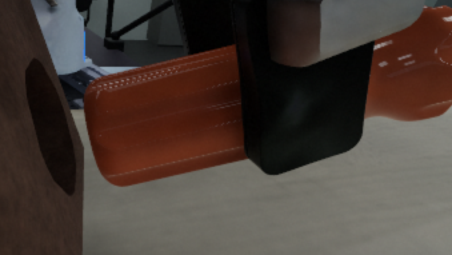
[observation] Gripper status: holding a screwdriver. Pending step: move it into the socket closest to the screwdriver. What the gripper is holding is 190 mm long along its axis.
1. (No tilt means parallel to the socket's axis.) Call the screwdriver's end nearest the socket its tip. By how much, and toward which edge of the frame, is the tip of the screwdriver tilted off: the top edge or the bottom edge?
2° toward the top edge
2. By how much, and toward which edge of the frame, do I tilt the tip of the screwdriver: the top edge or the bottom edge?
2° toward the bottom edge
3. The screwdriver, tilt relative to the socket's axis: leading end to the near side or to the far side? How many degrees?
1° to the near side
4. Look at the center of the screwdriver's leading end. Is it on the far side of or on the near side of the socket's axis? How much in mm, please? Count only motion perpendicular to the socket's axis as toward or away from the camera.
5 mm to the far side
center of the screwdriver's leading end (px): (92,136)
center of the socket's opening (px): (55,126)
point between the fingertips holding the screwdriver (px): (258,120)
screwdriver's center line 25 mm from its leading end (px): (185,114)
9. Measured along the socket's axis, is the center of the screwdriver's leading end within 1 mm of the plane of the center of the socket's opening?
no
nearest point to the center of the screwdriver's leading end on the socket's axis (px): (85,118)
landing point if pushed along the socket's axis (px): (63,144)
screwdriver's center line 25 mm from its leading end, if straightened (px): (185,111)
